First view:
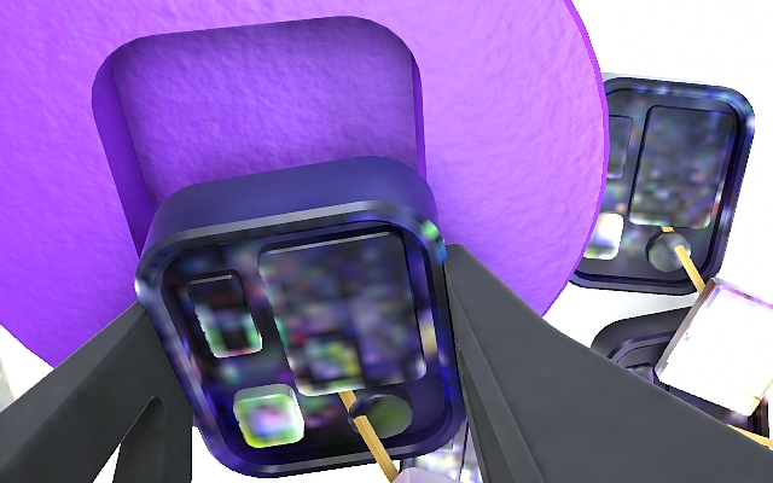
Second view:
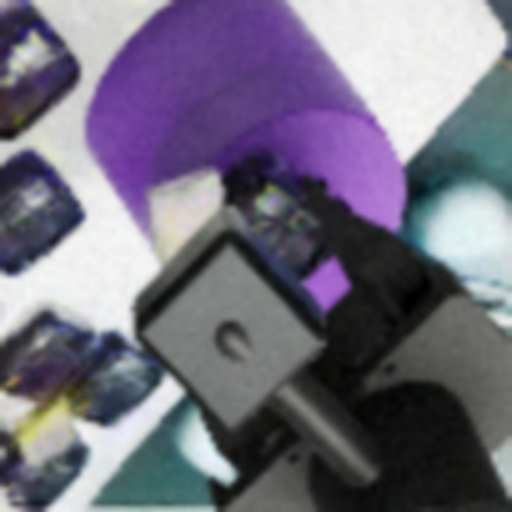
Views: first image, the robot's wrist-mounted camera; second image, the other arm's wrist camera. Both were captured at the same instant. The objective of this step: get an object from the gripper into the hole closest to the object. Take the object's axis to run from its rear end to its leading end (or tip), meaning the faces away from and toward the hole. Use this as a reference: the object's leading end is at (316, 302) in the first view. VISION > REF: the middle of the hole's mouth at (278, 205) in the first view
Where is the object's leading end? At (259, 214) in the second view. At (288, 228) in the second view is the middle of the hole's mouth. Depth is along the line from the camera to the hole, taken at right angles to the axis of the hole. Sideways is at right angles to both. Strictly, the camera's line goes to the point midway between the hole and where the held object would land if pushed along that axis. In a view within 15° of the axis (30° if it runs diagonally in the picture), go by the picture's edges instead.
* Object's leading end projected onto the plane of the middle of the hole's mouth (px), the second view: (257, 210)
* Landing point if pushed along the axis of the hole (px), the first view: (316, 294)
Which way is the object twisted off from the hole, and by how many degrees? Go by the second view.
Counterclockwise, 4°
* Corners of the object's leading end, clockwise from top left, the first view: (132, 189), (427, 140), (461, 391), (231, 427)
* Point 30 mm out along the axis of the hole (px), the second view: (323, 292)
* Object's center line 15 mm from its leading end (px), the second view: (277, 244)
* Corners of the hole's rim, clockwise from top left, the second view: (205, 231), (295, 147), (367, 226), (279, 304)
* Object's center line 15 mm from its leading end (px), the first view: (315, 374)
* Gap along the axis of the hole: 2.1 mm
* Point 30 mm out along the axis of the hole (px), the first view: (268, 346)
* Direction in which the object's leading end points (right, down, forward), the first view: [-0.07, -0.58, 0.81]
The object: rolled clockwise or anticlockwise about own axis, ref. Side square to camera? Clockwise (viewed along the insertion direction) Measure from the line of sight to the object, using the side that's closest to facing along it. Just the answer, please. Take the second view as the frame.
Anticlockwise
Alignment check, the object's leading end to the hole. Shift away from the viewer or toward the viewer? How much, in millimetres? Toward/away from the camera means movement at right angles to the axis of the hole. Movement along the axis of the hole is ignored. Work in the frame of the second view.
15.7 mm away
